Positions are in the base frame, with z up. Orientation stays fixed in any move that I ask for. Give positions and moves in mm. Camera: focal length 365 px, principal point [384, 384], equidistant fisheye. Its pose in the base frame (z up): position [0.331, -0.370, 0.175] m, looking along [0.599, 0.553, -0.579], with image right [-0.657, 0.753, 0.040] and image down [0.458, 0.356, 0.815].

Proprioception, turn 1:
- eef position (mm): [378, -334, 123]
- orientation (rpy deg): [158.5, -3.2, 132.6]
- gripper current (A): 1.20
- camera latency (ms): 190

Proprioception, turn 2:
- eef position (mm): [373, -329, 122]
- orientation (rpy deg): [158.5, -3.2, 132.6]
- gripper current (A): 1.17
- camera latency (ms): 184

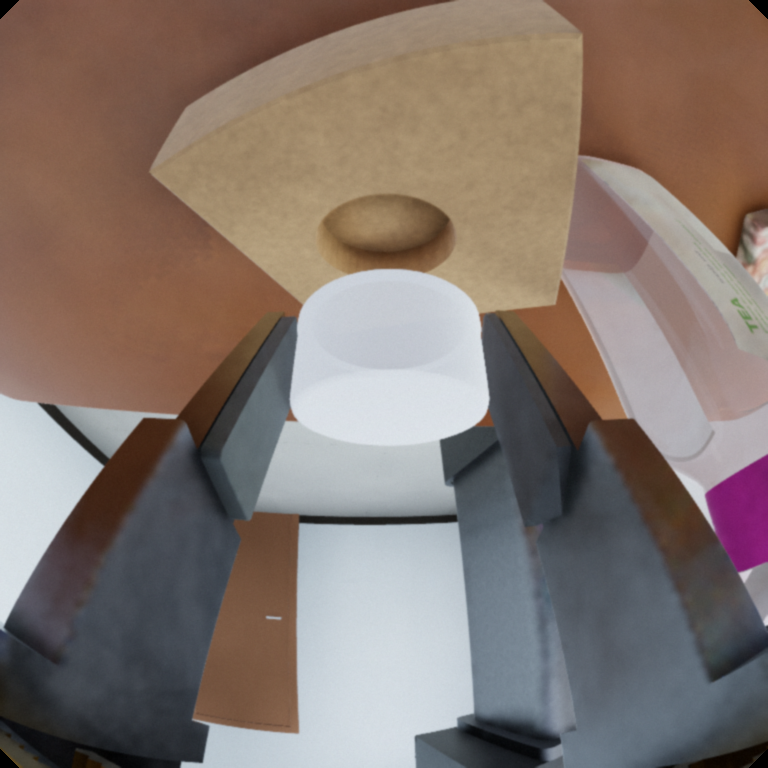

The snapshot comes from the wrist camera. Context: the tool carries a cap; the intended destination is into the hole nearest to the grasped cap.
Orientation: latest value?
[158.5, -3.2, 132.6]
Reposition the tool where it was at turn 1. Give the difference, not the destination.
[5, -5, 1]
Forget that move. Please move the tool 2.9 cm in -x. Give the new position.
[344, -329, 122]
